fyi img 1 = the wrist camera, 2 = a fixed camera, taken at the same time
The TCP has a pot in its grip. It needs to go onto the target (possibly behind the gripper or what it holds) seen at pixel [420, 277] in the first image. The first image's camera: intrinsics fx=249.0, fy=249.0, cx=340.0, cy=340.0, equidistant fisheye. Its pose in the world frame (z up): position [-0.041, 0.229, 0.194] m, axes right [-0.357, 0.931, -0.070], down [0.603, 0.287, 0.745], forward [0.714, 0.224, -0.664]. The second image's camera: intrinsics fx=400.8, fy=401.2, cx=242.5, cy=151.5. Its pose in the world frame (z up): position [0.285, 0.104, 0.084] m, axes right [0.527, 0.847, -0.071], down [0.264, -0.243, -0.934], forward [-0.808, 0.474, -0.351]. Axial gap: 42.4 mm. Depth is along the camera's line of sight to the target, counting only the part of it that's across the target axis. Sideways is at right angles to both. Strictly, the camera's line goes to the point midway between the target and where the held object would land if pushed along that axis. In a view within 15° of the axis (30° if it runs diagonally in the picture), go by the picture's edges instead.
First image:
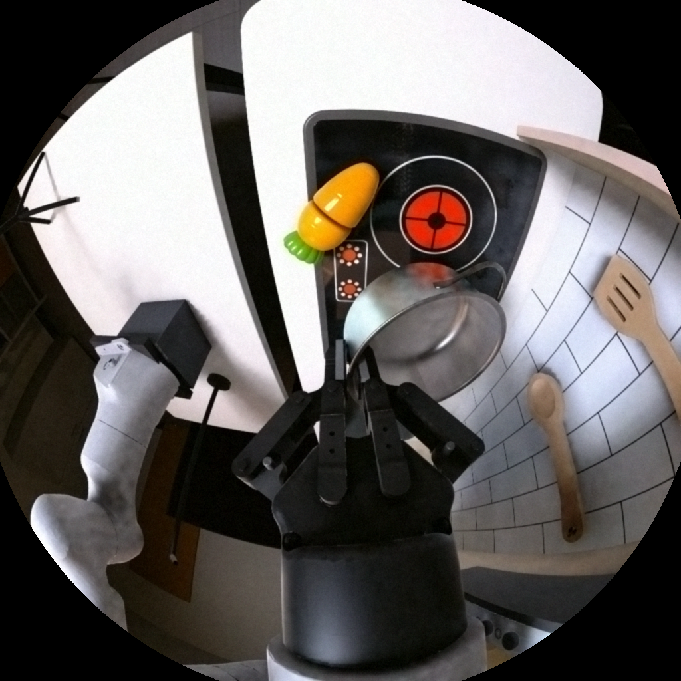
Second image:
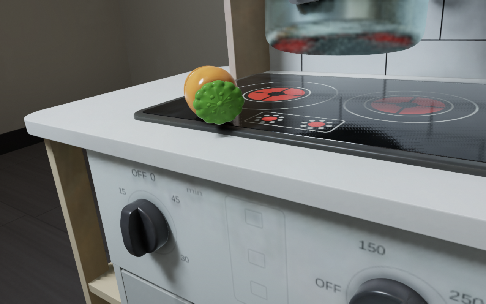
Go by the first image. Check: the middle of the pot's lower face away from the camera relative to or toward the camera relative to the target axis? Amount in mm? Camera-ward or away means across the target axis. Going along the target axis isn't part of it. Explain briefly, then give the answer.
The first image: leading end at (408, 318), target at (420, 277)
The second image: leading end at (340, 48), target at (332, 99)
Let g be the gap along the axis, d the offset away from the first image's camera, and s the offset to the right in the first image
s ≈ -19.2 mm
In the first image it looks 28.7 mm out along the axis: 0.58 g + 0.81 d + 0.06 s = 28.7
In the second image it looks 36.5 mm out along the axis: 0.97 g - 0.01 d + 0.24 s = 36.5
Solving: g = 42.4 mm, d = 6.5 mm
Answer: Away, 6.5 mm
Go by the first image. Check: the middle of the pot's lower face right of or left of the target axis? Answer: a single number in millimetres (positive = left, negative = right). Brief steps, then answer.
Leading end at (408, 318), target at (420, 277)
Gap along the axis ≈ 42.4 mm
Pushed straight on, it lands at (402, 287)
Its miss has a component of 20.4 px left
Scale that way ≈ 1.07 px/mm
Offset = 20.4 / 1.07 = 19.1 mm
Answer: 19.1
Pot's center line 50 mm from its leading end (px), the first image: (433, 364)
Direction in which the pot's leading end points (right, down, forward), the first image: [-0.17, -0.69, 0.70]
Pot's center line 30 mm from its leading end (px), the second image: (342, 5)
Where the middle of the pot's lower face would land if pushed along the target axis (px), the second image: (339, 105)
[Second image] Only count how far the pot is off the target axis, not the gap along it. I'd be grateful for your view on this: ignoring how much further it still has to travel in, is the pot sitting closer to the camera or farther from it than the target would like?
closer
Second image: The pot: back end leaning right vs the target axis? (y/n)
Yes
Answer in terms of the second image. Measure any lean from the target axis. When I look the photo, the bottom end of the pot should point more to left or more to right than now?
right
